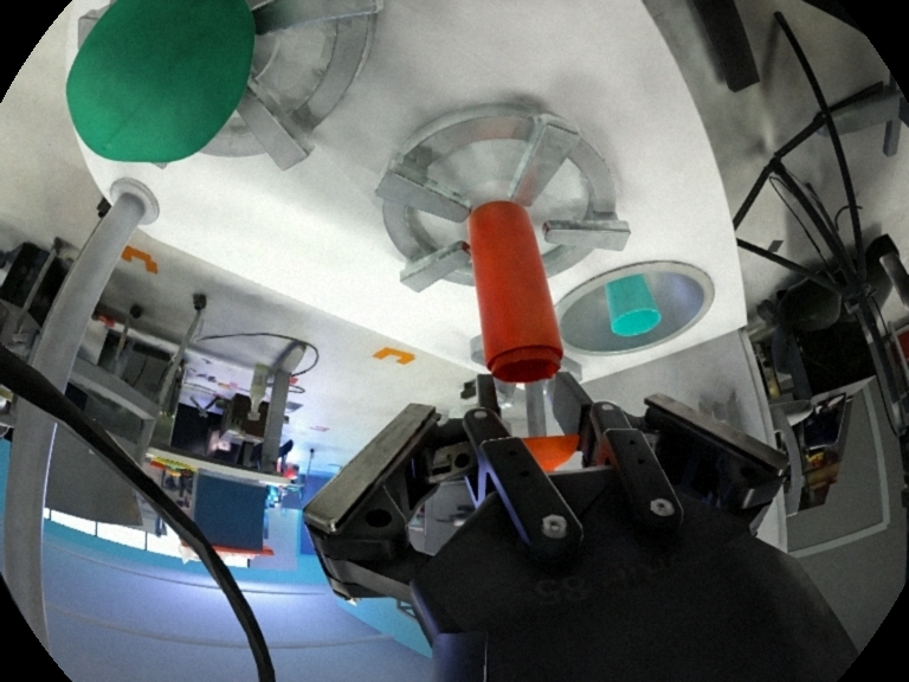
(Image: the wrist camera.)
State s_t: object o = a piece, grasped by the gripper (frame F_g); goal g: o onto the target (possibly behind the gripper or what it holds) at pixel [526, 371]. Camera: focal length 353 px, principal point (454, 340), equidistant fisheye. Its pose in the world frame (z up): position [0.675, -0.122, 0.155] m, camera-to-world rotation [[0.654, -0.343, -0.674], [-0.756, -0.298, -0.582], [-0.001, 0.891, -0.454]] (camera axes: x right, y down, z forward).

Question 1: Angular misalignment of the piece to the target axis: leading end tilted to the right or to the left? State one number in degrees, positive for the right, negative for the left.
+2
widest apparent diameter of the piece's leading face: 88 px
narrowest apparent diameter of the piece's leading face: 4 px

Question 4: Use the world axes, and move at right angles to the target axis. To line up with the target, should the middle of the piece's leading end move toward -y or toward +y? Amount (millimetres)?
1.5 mm +y

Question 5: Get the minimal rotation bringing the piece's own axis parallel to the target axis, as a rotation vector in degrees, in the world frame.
[-5, 7, 0]

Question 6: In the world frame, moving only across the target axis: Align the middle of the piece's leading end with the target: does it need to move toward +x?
no
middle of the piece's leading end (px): (535, 437)

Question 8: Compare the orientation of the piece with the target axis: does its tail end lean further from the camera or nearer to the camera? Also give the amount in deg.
8 degrees further

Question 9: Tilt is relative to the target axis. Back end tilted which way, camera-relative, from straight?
Away from the camera.
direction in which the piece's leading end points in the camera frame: [0.01, -0.95, 0.32]

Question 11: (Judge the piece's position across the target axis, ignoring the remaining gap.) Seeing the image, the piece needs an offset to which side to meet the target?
The left

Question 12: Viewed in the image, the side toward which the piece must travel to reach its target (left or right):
Left
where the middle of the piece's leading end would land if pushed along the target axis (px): (530, 372)

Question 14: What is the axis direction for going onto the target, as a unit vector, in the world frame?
[0.00, 0.00, -1.00]
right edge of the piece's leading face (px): (579, 435)
